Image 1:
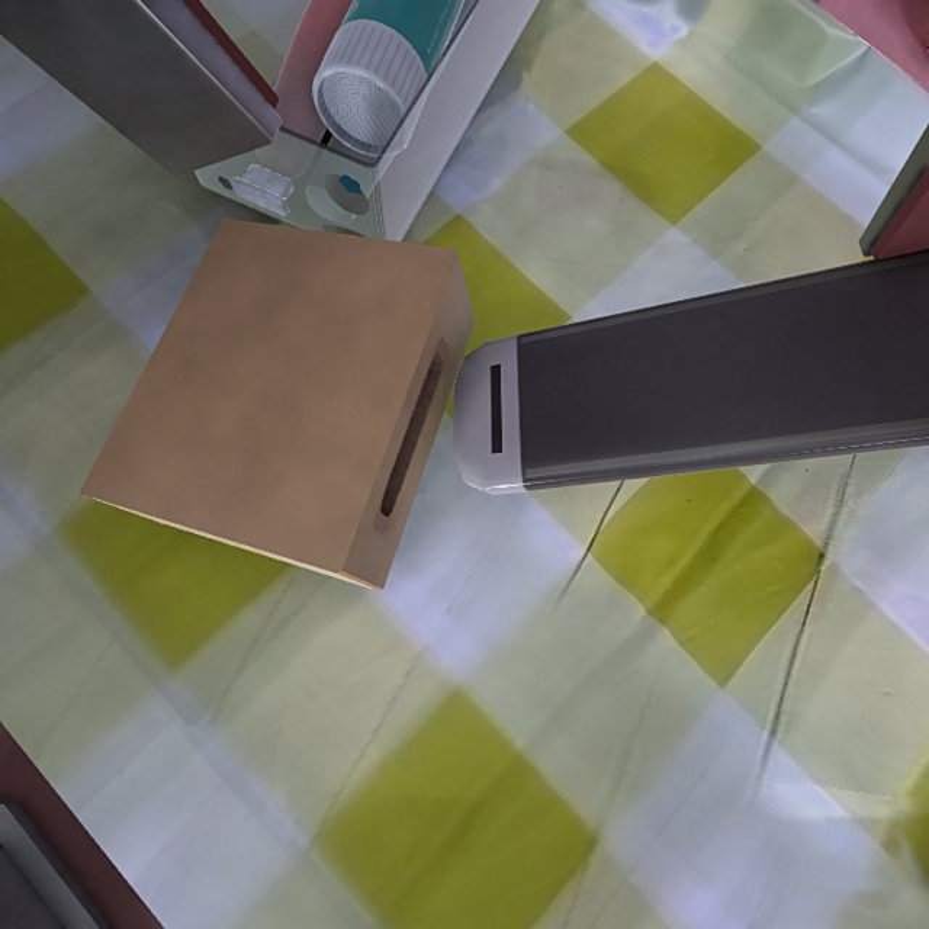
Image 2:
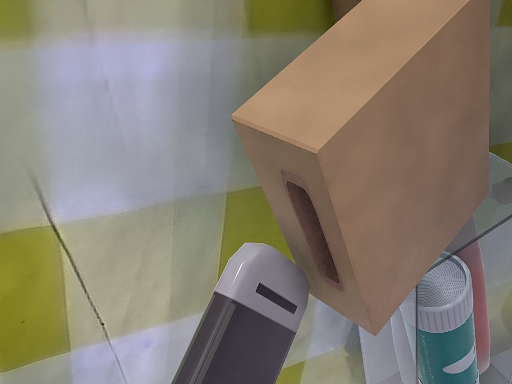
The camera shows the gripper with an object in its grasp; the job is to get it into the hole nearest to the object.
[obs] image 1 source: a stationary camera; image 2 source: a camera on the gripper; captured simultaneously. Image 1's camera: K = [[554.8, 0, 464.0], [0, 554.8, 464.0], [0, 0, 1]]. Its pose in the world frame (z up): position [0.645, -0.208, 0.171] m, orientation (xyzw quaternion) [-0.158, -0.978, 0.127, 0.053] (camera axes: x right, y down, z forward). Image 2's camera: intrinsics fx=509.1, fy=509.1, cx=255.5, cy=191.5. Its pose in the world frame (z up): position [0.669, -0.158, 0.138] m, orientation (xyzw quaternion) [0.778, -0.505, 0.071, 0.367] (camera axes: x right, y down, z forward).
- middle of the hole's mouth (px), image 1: (413, 432)
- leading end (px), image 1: (457, 420)
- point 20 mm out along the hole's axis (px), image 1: (511, 454)
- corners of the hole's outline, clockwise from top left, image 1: (436, 347), (443, 365), (389, 519), (377, 510)
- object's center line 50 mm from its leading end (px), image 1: (716, 378)
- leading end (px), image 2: (283, 257)
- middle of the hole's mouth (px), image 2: (315, 236)
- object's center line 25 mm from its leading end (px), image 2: (239, 358)
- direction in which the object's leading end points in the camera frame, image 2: [0.41, -0.88, 0.24]
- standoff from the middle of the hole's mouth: 5 mm
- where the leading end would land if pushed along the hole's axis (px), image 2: (298, 242)
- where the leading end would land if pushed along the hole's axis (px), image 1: (433, 415)
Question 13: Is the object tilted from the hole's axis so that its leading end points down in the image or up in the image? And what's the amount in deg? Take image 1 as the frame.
down, 20°
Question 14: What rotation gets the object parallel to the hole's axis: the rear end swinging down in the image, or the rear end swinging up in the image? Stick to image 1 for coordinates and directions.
down
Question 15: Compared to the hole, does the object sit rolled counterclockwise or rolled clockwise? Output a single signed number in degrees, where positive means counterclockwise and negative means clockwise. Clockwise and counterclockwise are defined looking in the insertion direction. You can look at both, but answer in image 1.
0
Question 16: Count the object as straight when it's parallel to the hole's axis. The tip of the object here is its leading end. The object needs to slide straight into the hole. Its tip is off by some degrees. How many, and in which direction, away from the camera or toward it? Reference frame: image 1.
5 degrees, away from the camera.
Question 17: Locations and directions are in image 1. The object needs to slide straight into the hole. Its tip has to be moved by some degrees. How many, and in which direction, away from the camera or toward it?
5 degrees, toward the camera.
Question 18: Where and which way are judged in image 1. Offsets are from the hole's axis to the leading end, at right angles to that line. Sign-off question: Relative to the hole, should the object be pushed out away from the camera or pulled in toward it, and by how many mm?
In toward the camera, 10 mm
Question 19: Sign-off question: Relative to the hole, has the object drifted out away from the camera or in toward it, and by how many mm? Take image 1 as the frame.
Out away from the camera, 10 mm
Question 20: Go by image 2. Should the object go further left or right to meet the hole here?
right
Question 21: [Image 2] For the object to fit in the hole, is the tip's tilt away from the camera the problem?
No
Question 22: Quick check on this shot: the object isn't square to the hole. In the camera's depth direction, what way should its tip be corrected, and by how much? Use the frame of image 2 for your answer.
Away from the camera, 8°
